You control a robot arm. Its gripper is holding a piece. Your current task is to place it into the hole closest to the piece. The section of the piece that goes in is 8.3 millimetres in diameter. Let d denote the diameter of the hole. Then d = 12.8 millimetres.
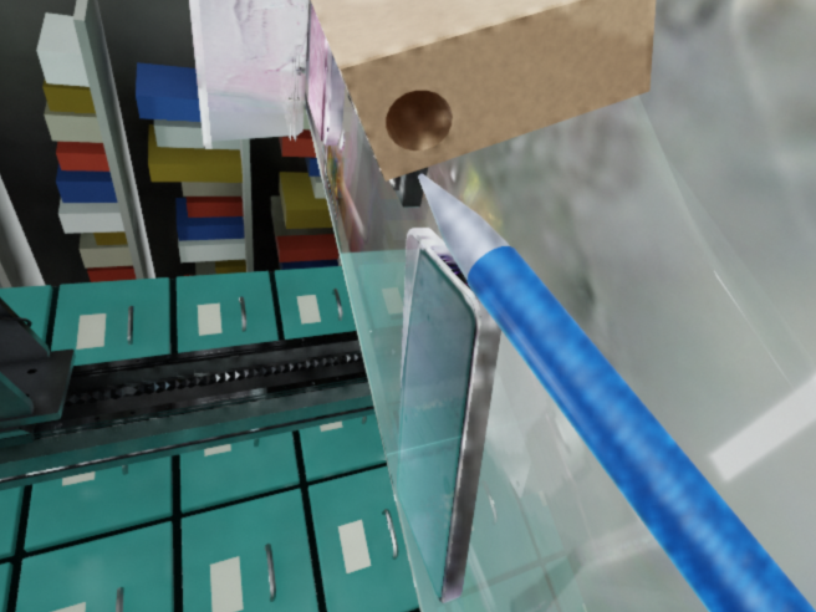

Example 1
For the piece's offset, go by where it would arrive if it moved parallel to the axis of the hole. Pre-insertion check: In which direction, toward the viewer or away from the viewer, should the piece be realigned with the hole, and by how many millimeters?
Away from the viewer, 4.9 mm
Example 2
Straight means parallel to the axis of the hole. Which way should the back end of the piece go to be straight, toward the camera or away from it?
Toward the camera, by 8°.
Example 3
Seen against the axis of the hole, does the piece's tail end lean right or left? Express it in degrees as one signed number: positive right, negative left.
9
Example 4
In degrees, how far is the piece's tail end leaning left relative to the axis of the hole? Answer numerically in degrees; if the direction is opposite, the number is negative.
-9
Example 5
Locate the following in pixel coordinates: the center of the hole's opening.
(419, 121)
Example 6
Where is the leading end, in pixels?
(420, 176)
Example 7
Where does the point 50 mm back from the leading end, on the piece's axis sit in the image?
(617, 427)
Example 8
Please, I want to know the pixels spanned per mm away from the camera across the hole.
4.6
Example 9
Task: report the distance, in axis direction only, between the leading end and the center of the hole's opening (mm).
21.5 mm
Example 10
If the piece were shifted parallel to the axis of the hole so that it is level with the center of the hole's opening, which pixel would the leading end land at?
(388, 110)
